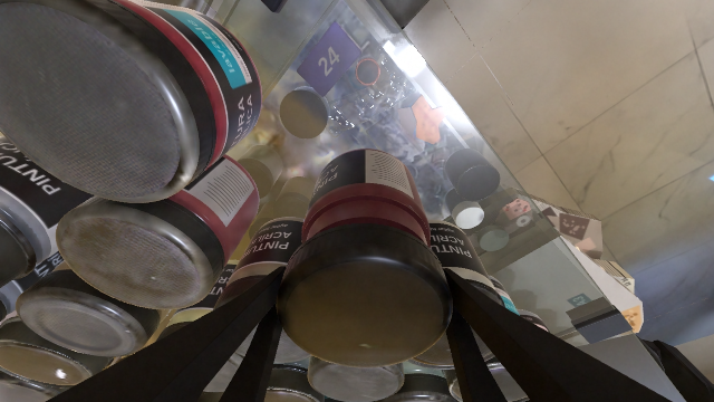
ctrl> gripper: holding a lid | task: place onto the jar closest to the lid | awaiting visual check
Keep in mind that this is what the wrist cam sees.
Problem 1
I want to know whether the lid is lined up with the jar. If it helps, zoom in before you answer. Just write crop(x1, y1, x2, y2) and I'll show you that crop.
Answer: crop(200, 142, 460, 402)
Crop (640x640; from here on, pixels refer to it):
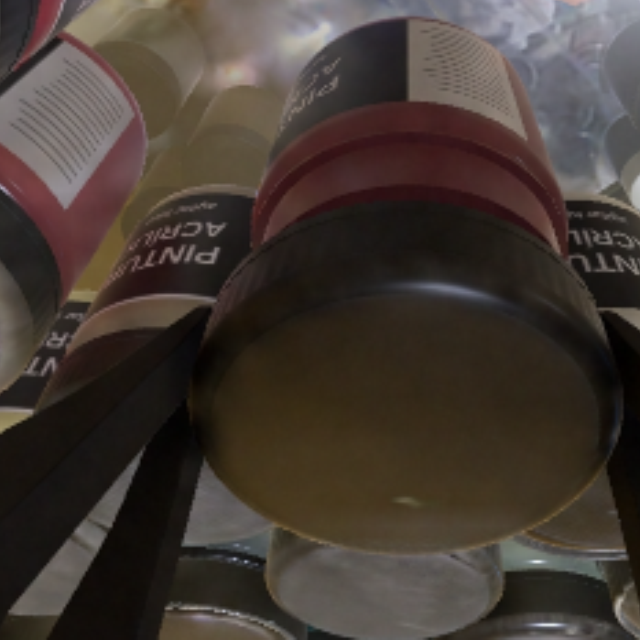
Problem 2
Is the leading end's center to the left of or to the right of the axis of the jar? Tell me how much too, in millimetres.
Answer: 1 mm left
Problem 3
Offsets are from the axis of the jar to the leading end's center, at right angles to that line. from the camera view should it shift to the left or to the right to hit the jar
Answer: to the right
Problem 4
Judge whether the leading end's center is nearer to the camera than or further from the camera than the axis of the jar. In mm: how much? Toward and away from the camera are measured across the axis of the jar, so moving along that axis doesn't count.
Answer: 0 mm
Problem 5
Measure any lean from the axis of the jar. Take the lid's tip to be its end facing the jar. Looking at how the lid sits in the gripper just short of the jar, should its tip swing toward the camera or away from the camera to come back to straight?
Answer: Its tip should swing 4° toward the camera.
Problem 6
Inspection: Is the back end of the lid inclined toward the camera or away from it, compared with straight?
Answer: The back end is inclined 4° toward the camera.
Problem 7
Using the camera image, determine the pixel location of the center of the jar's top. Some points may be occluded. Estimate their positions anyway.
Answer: (408, 313)
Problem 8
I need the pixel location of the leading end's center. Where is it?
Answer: (403, 364)
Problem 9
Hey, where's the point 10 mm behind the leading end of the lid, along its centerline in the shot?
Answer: (404, 412)
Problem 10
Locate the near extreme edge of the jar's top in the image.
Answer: (409, 182)
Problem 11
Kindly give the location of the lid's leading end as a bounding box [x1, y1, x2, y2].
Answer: [207, 201, 603, 486]
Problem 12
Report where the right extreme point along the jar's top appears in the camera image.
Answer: (571, 314)
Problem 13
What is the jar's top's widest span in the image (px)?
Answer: 323
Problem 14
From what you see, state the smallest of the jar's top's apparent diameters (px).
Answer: 226
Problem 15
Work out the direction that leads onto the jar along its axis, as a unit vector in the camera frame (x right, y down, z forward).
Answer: [0.02, -0.54, 0.84]
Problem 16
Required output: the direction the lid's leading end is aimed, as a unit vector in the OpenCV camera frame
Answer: [0.02, -0.47, 0.88]
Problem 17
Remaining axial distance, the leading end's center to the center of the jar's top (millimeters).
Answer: 12 mm
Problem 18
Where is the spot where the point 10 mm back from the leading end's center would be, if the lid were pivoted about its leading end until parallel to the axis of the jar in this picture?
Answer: (403, 415)
